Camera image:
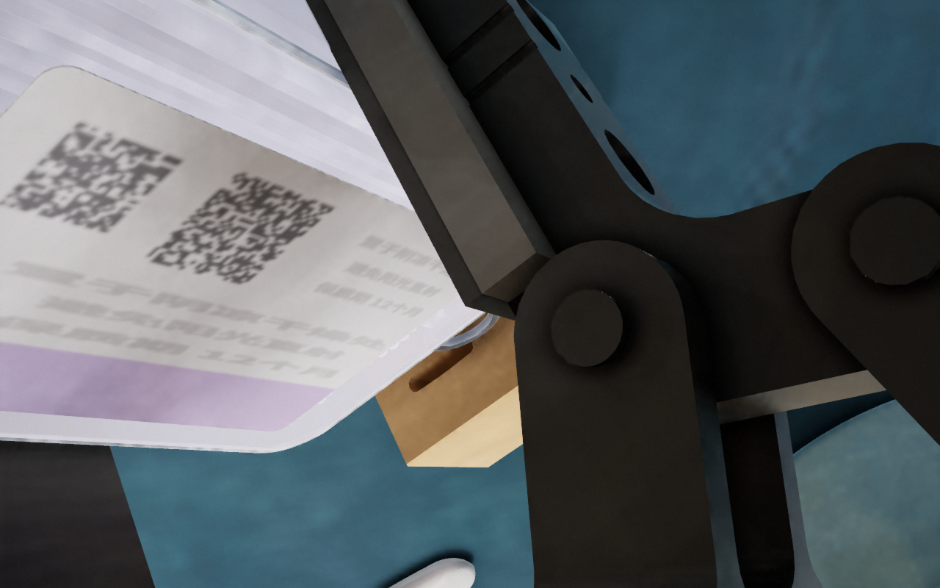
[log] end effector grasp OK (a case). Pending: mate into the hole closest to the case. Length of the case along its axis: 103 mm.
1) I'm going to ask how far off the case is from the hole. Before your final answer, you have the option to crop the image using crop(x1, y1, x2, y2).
crop(340, 120, 680, 460)
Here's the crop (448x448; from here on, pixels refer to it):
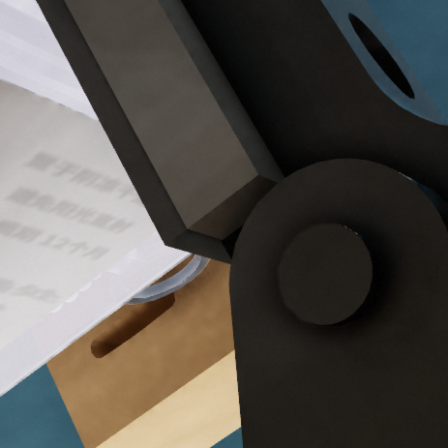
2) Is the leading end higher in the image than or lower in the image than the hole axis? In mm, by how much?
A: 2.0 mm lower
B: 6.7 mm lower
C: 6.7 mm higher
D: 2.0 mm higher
C
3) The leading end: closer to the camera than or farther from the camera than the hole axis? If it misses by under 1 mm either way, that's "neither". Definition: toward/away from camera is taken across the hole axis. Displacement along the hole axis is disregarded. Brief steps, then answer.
Leading end at (188, 277), hole at (132, 323)
Gap along the axis ≈ 1.8 mm
Pushed straight in, it lands at (196, 279)
Its miss has a component of 53.8 px closer to the camera
Scale that way ≈ 7.09 px/mm
Offset = 53.8 / 7.09 = 7.6 mm
So: Closer
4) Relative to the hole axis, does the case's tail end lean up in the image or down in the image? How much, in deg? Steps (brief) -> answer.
Leading end at (188, 277)
30 mm back along its center line: (35, 235)
If it were straight, that would be at (36, 240)
The difference has a component of 4.6 px up in the image
At about 10.19 px/mm, that's 4.6 / 10.19 = 0.5 mm
Its tail end leans asin(0.5 / 30) = 1° that way, so its leading end points down in the image
So: 1° up
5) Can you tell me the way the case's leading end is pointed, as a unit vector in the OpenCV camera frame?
[0.51, 0.17, 0.84]
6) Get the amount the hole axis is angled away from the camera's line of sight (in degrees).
33
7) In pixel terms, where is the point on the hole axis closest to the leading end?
(124, 322)
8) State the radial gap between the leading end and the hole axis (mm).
10.1
